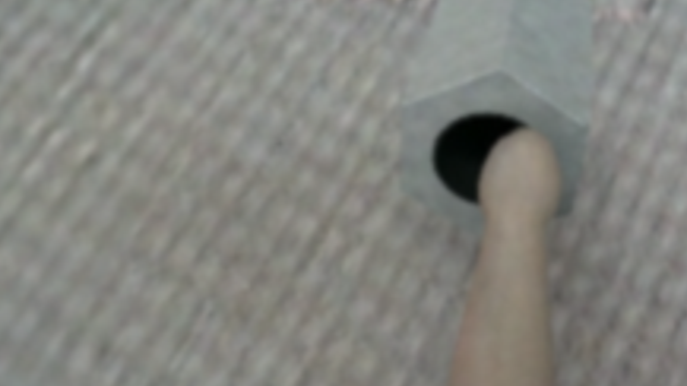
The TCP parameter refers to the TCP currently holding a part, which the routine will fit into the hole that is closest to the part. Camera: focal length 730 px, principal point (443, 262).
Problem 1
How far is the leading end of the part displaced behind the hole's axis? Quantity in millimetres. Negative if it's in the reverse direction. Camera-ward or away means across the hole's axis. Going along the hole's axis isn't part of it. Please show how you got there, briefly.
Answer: Leading end at (526, 136), hole at (489, 162)
Gap along the axis ≈ 0.5 mm
Pushed straight in, it lands at (526, 135)
Its miss has a component of 31.9 px toward the viewer
Scale that way ≈ 4.81 px/mm
Offset = 31.9 / 4.81 = 6.6 mm
Answer: -6.6

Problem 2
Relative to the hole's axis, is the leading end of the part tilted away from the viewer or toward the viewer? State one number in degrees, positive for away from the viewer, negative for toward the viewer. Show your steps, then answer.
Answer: If it were straight, the part would be seen about 33° from end-on
It's seen about 47° from end-on
Its rear end leans 47 - 33 = 14° away from the viewer, so its leading end points toward the viewer
Answer: -14
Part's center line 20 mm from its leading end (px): (516, 232)
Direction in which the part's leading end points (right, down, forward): [0.13, -0.83, 0.53]
